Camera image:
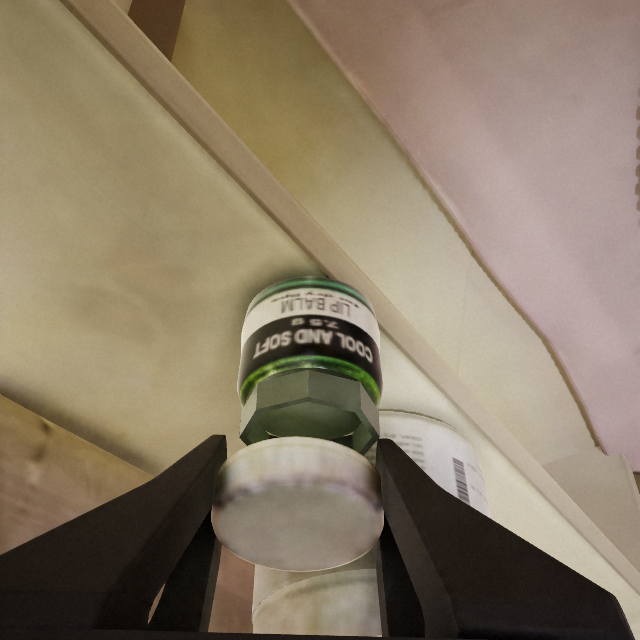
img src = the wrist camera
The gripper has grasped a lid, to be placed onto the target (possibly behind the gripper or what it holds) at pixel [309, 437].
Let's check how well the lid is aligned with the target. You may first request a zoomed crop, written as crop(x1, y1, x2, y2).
crop(170, 330, 460, 620)
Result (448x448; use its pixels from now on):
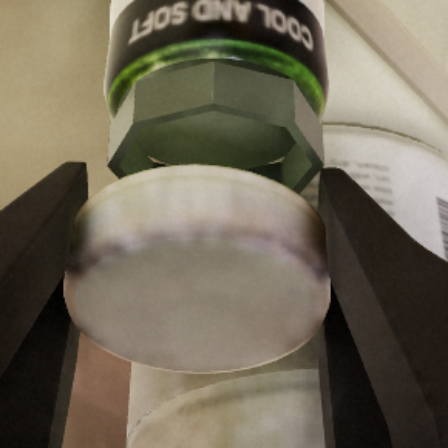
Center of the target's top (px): (215, 165)
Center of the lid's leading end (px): (199, 244)
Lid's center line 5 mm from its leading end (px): (197, 279)
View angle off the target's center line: 58.2°
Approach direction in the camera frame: [0.00, -0.76, 0.65]
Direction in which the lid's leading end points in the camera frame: [0.01, -0.68, 0.73]
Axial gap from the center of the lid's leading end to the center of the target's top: 8.1 mm
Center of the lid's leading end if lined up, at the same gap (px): (214, 222)
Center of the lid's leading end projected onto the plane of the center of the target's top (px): (200, 188)

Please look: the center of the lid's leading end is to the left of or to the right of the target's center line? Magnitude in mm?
Left, 1.9 mm

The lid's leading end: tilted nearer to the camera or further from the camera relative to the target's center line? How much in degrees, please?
Further, 6.8°

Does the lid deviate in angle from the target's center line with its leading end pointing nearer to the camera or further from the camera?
Further

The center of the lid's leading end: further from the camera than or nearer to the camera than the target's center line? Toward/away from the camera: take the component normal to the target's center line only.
Further

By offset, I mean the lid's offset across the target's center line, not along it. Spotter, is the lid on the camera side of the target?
No
